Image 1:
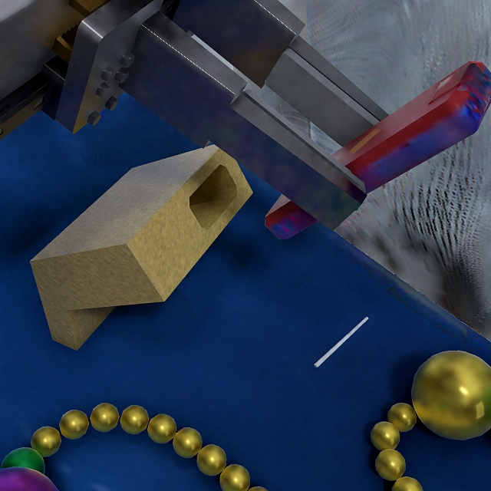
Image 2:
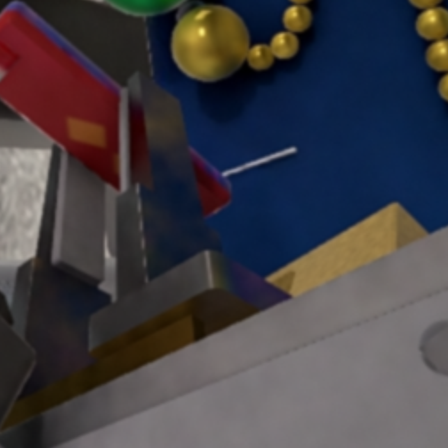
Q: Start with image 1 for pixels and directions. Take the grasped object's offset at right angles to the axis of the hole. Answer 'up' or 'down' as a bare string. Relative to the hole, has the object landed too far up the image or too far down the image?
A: down
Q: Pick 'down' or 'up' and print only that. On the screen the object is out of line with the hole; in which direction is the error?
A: down
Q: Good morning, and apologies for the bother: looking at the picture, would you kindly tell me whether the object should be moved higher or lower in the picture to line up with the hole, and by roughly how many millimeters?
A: Higher, by 10.3 mm
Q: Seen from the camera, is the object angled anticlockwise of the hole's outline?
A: Yes
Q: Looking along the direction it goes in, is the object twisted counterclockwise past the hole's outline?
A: Yes.
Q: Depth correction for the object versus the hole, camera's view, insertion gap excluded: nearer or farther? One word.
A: nearer
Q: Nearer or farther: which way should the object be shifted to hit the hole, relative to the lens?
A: Nearer
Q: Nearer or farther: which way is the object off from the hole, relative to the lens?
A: Farther
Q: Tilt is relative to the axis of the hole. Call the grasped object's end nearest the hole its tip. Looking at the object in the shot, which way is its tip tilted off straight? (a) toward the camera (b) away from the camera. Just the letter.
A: b
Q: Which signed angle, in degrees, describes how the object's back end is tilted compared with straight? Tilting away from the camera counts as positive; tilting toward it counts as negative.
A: -14.3°
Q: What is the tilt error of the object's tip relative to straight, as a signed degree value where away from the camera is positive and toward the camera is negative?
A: +14.3°
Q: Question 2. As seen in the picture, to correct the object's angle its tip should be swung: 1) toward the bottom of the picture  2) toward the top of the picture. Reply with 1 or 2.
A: 2
